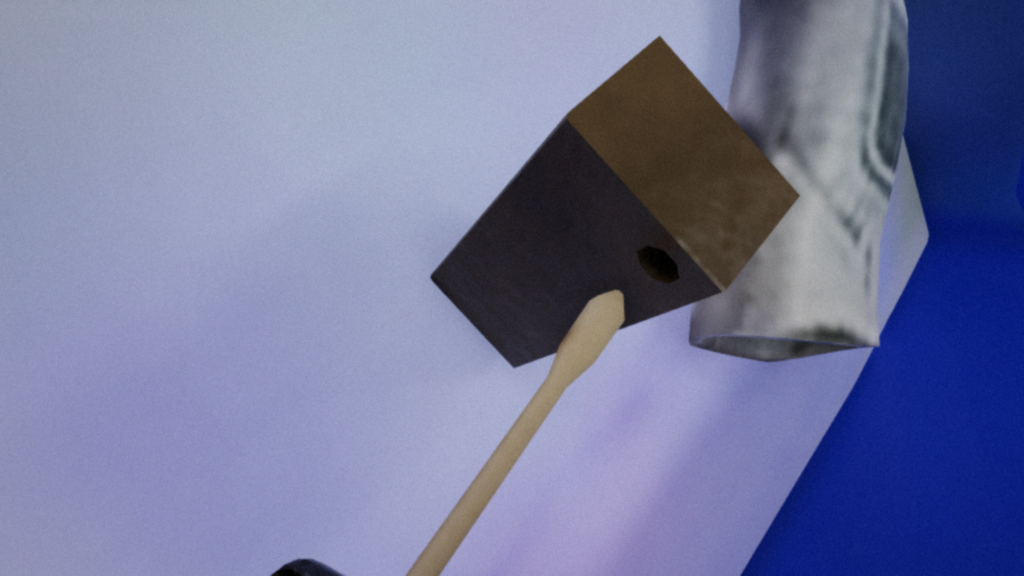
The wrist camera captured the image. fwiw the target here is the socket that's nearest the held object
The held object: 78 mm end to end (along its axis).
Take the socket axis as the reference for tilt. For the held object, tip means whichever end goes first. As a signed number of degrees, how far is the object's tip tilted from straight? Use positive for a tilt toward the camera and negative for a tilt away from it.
-10°

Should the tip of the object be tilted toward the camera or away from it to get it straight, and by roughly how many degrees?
Toward the camera, 10°

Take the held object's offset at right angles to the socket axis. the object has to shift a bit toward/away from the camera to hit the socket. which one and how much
toward, 6 mm

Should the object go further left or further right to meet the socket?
right

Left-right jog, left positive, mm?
-1 mm

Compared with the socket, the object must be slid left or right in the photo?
Right

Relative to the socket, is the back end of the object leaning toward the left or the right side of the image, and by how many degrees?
Toward the right side, 6 degrees

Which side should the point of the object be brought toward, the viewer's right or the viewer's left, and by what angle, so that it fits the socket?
The viewer's right, 6°
